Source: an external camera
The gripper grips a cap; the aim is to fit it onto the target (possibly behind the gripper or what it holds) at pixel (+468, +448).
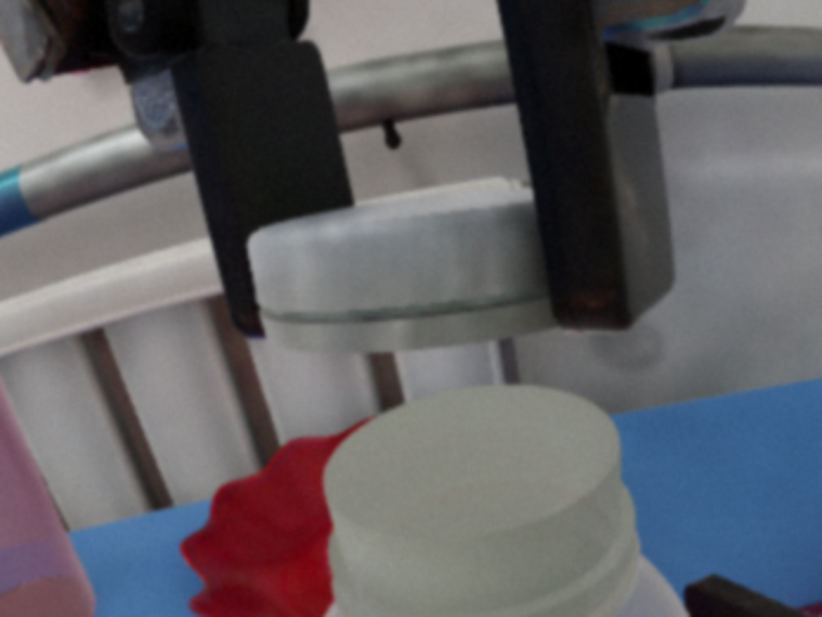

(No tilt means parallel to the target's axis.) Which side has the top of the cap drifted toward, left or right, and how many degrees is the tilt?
Right, 4°
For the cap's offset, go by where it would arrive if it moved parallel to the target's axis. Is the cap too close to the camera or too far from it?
Too far
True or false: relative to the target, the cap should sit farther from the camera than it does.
False
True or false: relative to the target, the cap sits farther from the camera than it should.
True
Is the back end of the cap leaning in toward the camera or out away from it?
away
